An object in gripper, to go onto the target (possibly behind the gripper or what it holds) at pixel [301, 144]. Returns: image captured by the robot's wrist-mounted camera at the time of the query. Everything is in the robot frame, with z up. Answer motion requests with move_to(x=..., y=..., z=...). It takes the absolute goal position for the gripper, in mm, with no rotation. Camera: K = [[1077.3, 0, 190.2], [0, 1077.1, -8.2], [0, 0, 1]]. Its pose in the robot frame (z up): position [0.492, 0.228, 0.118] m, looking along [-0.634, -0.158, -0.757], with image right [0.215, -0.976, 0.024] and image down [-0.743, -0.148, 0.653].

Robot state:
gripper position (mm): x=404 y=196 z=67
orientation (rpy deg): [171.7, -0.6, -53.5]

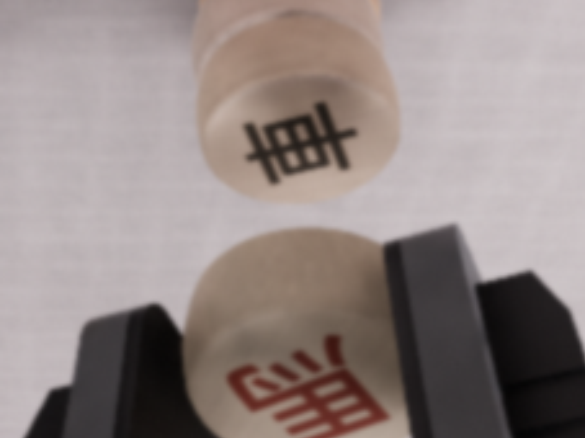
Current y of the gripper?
196 mm
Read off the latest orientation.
[171.7, -0.6, -53.5]
